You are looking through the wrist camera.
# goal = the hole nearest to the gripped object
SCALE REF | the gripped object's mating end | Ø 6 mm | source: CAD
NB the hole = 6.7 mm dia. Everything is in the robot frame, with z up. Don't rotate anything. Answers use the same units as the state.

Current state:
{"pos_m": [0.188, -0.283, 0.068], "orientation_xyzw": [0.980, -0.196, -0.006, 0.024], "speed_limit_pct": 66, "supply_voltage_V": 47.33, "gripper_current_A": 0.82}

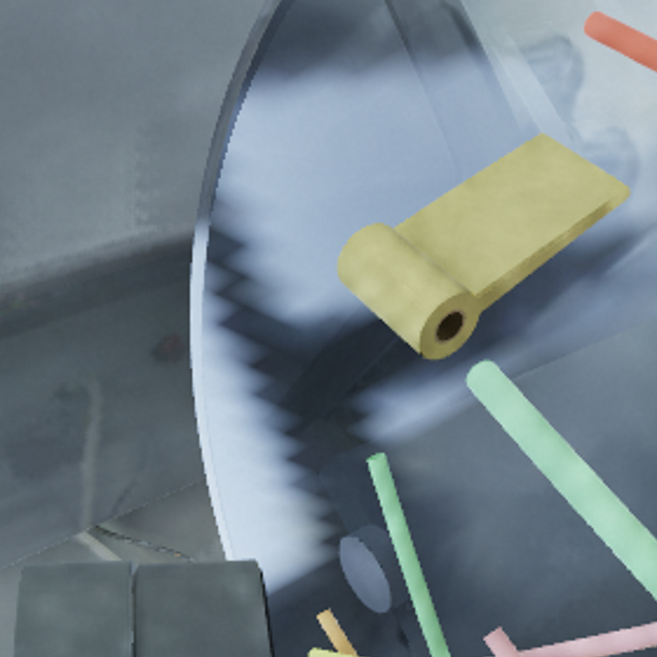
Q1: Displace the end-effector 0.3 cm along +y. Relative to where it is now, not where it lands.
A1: [0.000, 0.003, 0.000]
